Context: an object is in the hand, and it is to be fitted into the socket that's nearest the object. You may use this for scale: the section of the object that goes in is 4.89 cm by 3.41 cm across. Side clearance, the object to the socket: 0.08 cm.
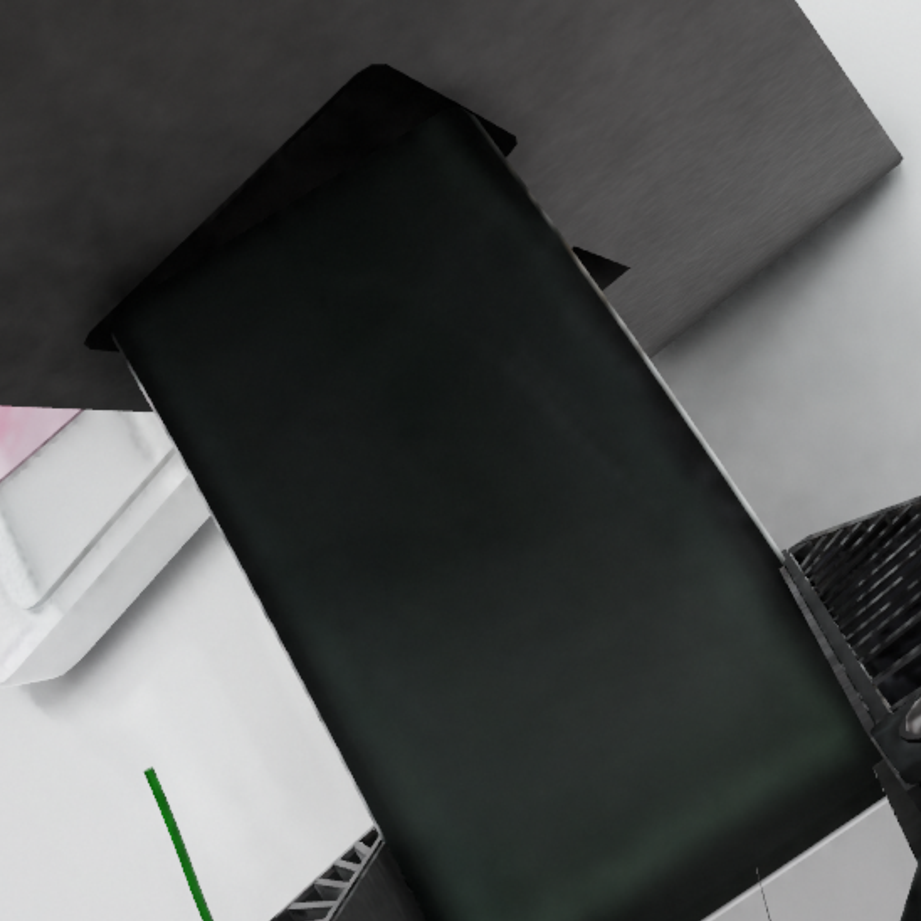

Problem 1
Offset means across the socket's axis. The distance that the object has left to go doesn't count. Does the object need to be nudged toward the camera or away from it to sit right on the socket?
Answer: Toward it
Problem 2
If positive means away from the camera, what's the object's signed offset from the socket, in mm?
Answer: +3 mm
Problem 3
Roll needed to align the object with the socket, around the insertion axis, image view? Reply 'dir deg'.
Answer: ccw 21.0
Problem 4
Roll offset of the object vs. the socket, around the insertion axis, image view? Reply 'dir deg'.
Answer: cw 21.0
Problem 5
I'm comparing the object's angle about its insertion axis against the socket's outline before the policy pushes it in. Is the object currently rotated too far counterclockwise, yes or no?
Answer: No.
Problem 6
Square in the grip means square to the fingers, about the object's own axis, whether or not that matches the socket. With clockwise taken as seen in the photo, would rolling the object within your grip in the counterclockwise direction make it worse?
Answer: No
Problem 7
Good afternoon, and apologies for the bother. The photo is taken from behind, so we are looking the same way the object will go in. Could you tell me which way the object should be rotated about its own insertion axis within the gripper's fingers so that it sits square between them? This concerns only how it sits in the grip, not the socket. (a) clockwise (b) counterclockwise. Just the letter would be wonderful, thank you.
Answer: b
